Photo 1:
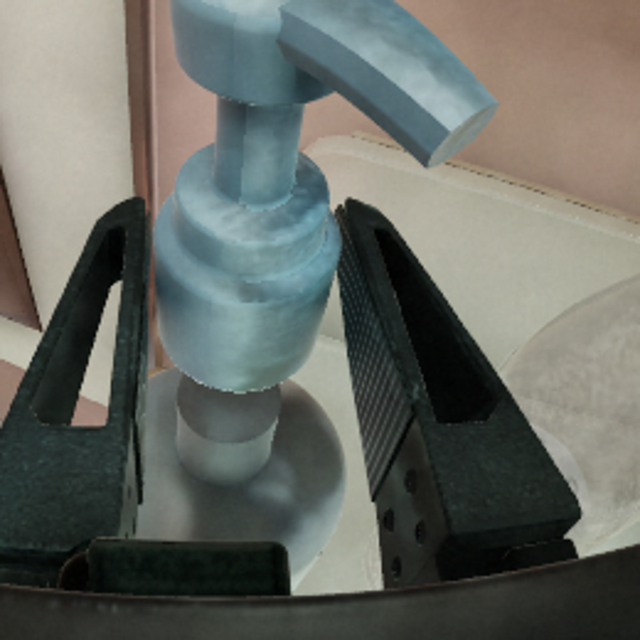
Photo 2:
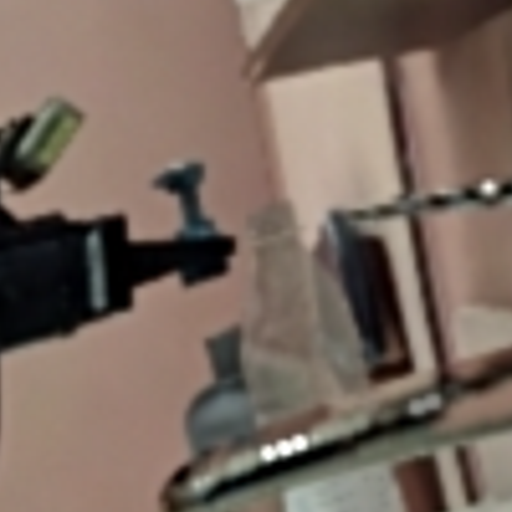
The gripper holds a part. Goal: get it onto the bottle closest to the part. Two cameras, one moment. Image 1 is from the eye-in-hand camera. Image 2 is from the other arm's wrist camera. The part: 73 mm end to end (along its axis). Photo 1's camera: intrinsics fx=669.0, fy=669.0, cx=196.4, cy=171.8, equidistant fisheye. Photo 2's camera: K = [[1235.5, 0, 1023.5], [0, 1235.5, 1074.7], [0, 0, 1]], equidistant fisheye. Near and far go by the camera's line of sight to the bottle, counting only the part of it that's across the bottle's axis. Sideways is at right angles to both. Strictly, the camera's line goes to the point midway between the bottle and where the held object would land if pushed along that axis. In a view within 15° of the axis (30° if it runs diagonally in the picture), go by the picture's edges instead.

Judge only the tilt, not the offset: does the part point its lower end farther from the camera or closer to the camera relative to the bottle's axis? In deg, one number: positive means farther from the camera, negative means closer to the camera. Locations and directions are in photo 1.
-0.3
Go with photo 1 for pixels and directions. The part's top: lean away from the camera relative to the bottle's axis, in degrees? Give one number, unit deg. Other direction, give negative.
0.3
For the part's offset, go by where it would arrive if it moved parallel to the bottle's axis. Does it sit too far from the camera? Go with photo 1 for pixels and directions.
No.
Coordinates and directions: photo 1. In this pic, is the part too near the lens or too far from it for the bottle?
Too near
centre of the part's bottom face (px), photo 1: (238, 323)
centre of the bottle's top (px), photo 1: (229, 396)
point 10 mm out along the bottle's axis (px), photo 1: (232, 374)
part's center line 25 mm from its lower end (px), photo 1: (248, 232)
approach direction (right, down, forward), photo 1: [-0.02, 0.73, 0.68]
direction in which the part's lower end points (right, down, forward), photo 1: [-0.02, 0.74, 0.68]
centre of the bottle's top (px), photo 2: (222, 331)
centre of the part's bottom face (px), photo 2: (207, 281)
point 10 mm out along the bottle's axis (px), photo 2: (218, 315)
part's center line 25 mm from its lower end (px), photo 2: (198, 240)
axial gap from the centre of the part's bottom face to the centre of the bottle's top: 32 mm
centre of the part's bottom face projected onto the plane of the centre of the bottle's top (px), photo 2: (220, 332)
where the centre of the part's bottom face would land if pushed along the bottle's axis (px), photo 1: (228, 403)
